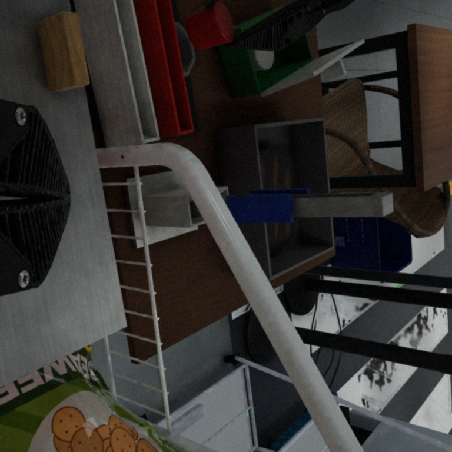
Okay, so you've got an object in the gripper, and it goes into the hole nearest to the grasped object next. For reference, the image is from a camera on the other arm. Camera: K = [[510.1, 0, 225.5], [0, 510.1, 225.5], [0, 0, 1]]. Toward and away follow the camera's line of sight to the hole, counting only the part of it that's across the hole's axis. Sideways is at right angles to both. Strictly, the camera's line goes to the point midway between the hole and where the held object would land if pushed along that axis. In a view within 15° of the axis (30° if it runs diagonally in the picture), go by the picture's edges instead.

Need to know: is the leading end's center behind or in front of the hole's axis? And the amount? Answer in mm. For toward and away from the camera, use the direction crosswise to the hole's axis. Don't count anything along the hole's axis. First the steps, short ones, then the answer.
Leading end at [194, 33], hole at [176, 49]
Gap along the axis ≈ 37.7 mm
Pushed straight in, it lands at [167, 41]
Its miss has a component of 6.4 px toward the viewer
Scale that way ≈ 0.68 px/mm
Offset = 6.4 / 0.68 = 9.4 mm
=> In front, 9.4 mm

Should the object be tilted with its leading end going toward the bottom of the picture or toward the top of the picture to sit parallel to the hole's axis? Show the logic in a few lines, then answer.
Leading end at [194, 33]
30 mm back along its center line: [221, 22]
If it were straight, that would be at [217, 27]
The difference has a component of 3.7 px toward the top of the picture
At about 1.15 px/mm, that's 3.7 / 1.15 = 3.2 mm
Its rear end leans asin(3.2 / 30) = 6° that way, so its leading end points toward the bottom of the picture
=> Up

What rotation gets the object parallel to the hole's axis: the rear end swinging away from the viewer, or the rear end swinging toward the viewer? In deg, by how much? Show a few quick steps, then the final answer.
If it were straight, the object would be seen about 49° from end-on
It's seen about 66° from end-on
Its rear end leans 66 - 49 = 17° away from the viewer, so its leading end points toward the viewer
=> Toward, 17°

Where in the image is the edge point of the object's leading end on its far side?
[200, 32]

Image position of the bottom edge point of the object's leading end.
[200, 50]

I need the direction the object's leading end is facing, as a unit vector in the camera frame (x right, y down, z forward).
[-0.87, 0.20, 0.45]

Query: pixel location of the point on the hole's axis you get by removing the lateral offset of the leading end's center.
[203, 42]

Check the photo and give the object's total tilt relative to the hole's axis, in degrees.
18°
